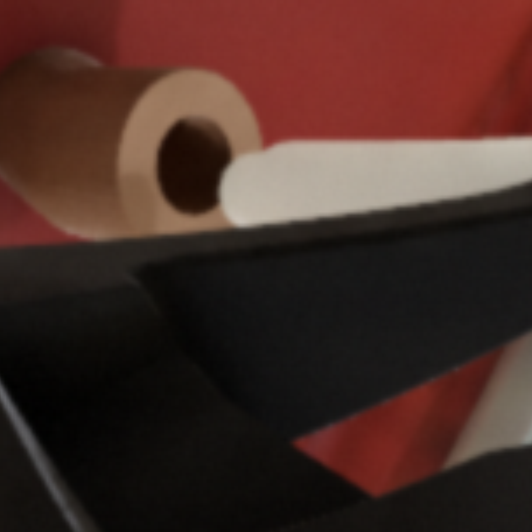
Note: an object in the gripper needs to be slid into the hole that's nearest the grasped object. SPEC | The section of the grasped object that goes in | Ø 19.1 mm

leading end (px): (255, 191)
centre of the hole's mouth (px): (195, 165)
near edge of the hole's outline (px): (156, 159)
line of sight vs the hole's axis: 41 degrees
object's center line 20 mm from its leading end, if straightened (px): (336, 201)
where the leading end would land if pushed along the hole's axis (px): (192, 183)
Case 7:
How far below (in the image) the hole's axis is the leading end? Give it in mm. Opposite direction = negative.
+4
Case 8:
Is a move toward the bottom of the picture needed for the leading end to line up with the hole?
no
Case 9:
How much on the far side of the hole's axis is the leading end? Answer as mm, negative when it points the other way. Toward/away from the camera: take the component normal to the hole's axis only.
0
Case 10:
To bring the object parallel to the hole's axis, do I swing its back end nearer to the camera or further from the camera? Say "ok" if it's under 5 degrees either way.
further
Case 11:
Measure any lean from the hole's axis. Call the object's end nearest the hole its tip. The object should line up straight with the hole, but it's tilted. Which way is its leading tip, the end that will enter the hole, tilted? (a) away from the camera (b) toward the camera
a
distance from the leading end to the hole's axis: 4 mm
